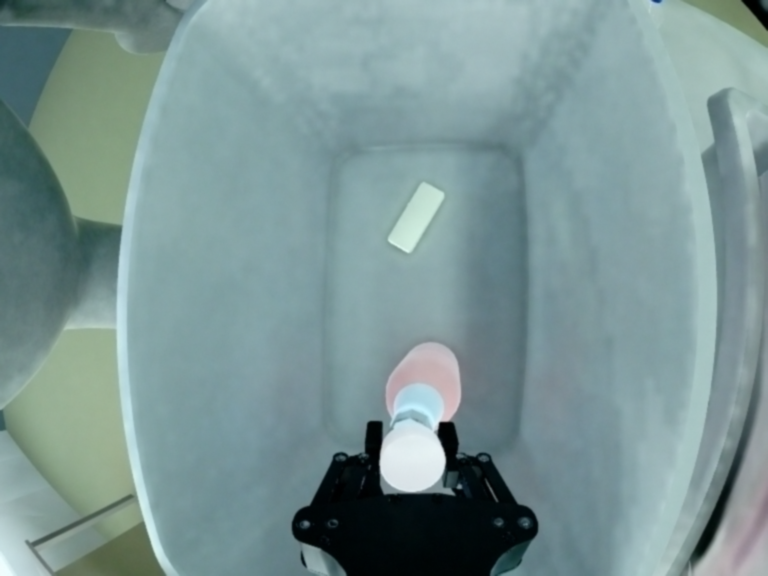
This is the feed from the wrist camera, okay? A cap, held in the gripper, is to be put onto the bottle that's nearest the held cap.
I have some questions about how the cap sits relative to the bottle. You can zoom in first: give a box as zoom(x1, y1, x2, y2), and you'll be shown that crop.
zoom(360, 370, 480, 490)
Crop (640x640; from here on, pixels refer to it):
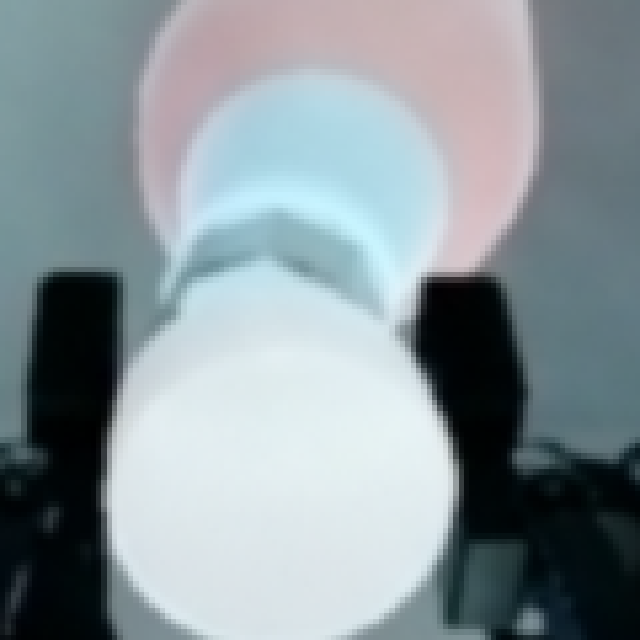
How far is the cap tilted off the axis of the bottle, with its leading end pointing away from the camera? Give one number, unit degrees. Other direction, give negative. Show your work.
Leading end at [272, 436]
10 mm back along its center line: [278, 475]
If it were straight, that would be at [258, 482]
The difference has a component of 10.6 px towards the camera
At about 9.95 px/mm, that's 10.6 / 9.95 = 1.1 mm
Its rear end leans asin(1.1 / 10) = 6° that way, so its leading end points away from the camera
=> 6
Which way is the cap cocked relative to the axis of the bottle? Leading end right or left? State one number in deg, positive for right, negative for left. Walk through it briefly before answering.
Leading end at [272, 436]
10 mm back along its center line: [278, 475]
If it were straight, that would be at [258, 482]
The difference has a component of 16.8 px right
At about 11.42 px/mm, that's 16.8 / 11.42 = 1.5 mm
Its rear end leans asin(1.5 / 10) = 9° that way, so its leading end points left
=> -9
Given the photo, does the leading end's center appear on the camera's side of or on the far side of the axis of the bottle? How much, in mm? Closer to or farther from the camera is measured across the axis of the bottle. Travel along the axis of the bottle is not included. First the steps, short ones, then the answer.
Leading end at [272, 436], bottle at [260, 355]
Gap along the axis ≈ 22.2 mm
Pushed straight on, it lands at [298, 350]
Its miss has a component of 15.4 px towards the camera
Scale that way ≈ 8.68 px/mm
Offset = 15.4 / 8.68 = 1.8 mm
=> camera's side, 1.8 mm
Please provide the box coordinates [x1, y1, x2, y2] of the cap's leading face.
[109, 286, 434, 578]
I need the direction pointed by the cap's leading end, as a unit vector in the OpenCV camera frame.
[0.02, 0.11, 0.99]
